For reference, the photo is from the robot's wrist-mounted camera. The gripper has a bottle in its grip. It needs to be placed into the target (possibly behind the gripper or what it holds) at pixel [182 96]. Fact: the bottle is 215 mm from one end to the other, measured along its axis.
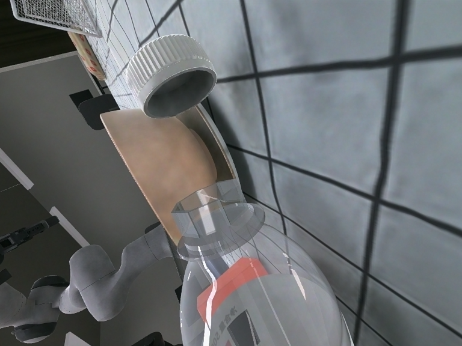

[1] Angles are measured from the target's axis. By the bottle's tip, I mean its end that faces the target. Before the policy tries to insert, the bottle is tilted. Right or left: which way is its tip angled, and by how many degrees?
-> Right, 6.4 degrees

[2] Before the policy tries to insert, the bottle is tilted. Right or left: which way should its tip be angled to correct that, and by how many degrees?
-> Left, 6.4 degrees

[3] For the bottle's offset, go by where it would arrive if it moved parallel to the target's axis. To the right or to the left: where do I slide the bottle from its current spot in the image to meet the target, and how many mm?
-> To the right, 9.9 mm

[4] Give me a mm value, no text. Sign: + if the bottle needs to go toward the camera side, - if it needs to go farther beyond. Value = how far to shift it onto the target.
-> -4.9

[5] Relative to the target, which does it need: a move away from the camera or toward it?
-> away

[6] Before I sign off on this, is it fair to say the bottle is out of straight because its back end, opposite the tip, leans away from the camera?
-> Yes

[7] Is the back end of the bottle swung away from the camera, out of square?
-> Yes

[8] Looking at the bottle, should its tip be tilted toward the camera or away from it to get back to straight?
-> away
